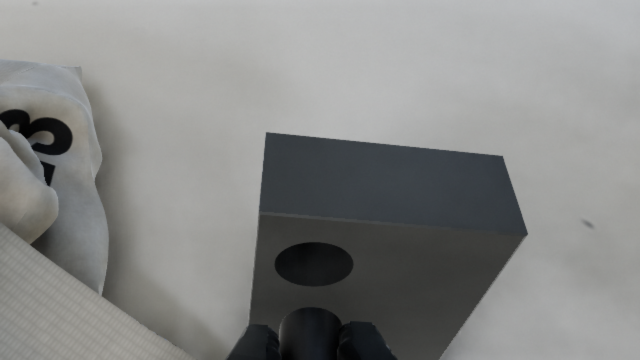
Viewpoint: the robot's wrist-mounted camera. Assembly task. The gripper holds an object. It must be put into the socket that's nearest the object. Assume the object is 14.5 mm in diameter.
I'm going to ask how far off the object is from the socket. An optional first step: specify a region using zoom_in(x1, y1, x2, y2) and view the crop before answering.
zoom_in(160, 140, 380, 360)
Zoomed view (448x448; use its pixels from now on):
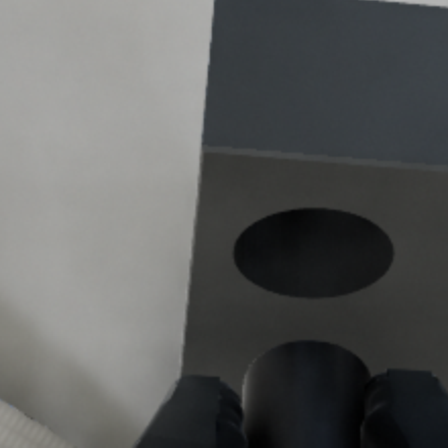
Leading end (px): (308, 385)
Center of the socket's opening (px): (313, 255)
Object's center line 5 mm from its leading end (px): (307, 420)
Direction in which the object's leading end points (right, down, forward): [0.00, -0.53, 0.85]
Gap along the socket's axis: 15.5 mm
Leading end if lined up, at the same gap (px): (313, 373)
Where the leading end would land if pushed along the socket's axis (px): (308, 267)
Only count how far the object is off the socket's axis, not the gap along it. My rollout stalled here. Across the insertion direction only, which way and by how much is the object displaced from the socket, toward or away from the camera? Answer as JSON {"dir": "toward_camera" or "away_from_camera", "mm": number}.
{"dir": "away_from_camera", "mm": 2.6}
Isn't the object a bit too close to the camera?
No
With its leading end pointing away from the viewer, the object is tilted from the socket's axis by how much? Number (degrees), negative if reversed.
15
